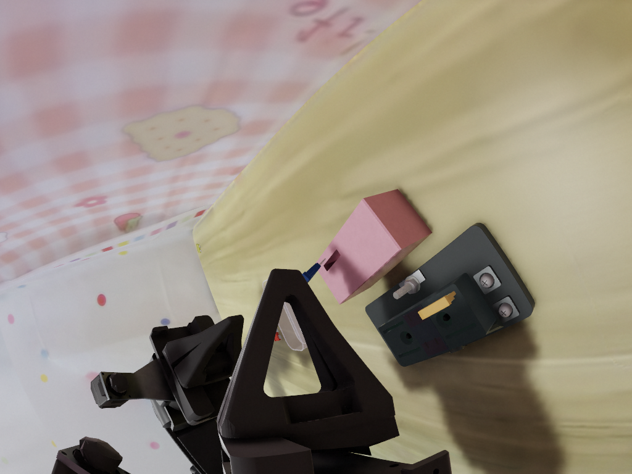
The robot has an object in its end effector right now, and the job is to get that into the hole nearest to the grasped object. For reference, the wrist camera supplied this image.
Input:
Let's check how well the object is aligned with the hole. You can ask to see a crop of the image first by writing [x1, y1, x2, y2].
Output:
[280, 220, 380, 320]
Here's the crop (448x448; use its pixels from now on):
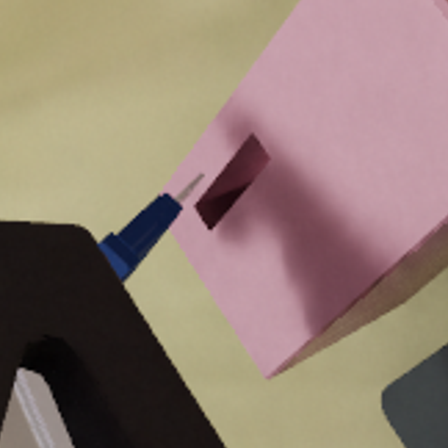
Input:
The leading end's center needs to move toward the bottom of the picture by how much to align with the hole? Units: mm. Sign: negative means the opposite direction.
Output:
0.4
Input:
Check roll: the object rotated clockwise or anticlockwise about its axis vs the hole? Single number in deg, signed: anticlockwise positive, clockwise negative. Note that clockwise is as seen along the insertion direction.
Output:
0
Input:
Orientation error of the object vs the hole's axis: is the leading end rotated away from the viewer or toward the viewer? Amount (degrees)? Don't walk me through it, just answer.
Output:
Away, 5°
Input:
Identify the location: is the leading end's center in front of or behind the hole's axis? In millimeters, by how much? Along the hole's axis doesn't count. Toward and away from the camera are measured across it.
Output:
In front, 0.5 mm
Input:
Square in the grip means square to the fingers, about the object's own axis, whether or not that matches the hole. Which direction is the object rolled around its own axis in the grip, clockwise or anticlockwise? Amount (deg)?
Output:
Anticlockwise, 1°
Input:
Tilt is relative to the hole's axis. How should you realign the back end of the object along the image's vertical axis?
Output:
Tilt it up
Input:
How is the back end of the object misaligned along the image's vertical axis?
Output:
Tilted down
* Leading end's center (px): (181, 201)
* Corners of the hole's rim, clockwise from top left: (252, 131), (271, 159), (210, 232), (193, 206)
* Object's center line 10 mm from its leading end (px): (131, 249)
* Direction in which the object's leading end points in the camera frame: [0.59, -0.50, 0.63]
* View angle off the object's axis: 54°
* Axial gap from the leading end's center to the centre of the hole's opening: 8.1 mm
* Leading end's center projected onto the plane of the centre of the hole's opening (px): (231, 180)
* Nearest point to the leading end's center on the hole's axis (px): (181, 205)
